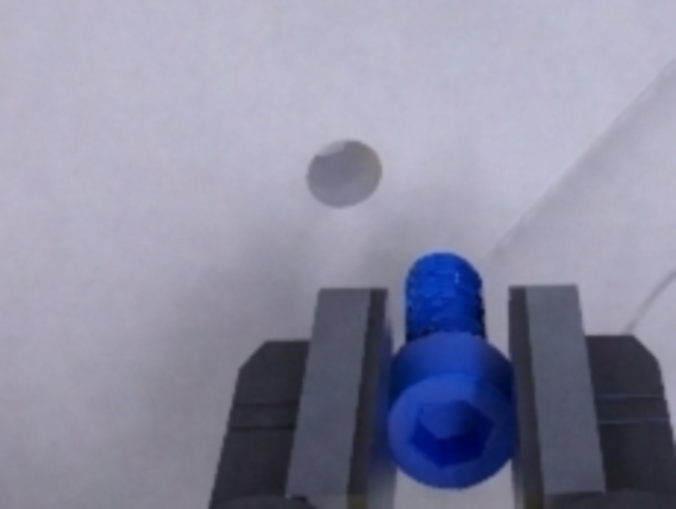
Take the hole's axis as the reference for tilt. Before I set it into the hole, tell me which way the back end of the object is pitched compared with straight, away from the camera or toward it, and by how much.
Toward the camera by 6°
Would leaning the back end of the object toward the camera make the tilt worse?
Yes
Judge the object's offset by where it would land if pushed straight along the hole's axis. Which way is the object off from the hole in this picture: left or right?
right
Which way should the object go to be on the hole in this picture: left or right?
left
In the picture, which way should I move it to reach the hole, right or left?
left
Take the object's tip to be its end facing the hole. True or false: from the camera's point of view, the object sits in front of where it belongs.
True
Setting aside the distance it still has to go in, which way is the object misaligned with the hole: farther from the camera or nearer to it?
Nearer
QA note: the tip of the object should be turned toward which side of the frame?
Left
